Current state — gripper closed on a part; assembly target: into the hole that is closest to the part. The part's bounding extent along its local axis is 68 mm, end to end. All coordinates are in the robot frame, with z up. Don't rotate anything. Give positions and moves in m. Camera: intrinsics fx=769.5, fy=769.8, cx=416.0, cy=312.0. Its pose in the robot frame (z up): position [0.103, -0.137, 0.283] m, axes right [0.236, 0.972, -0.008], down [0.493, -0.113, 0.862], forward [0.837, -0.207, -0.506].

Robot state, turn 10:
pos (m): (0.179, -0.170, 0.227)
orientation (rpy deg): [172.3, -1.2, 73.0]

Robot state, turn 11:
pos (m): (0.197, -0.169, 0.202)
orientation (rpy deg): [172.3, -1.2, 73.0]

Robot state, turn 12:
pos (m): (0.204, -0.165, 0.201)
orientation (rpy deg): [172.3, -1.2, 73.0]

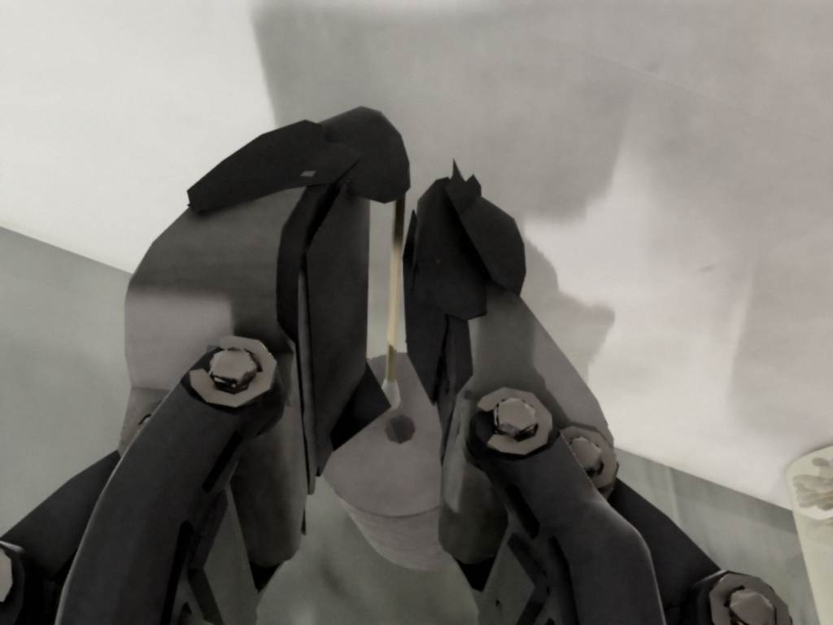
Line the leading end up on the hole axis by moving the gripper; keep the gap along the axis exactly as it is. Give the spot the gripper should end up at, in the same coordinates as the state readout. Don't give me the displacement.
(0.204, -0.162, 0.204)
